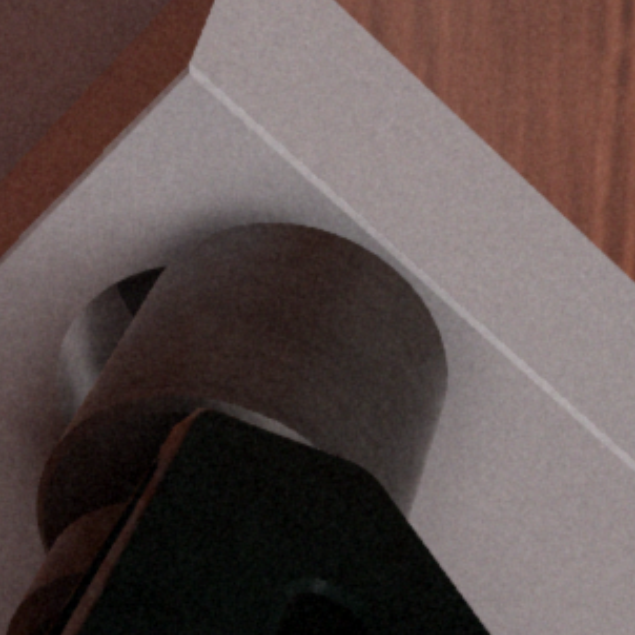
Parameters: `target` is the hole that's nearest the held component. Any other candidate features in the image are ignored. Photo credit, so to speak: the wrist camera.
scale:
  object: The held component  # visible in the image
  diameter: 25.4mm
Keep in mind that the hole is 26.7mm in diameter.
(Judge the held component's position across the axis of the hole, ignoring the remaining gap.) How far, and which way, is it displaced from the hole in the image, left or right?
6.4 mm right
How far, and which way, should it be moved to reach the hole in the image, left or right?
6.4 mm left
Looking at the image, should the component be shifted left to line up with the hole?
Yes
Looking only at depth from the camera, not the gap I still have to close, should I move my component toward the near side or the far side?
Toward the far side.
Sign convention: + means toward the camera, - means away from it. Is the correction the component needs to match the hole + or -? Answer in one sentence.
The correction is -.
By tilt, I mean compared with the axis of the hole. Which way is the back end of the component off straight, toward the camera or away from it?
Away from the camera, by 2°.
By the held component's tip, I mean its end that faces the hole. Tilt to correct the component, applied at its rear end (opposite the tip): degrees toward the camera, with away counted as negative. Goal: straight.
2°
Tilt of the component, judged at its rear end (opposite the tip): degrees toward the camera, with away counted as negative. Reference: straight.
-2°
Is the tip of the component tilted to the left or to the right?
The tip is tilted to the right.
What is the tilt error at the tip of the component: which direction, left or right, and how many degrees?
Right, 7°
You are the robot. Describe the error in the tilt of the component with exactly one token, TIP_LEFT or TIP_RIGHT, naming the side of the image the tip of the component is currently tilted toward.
TIP_RIGHT
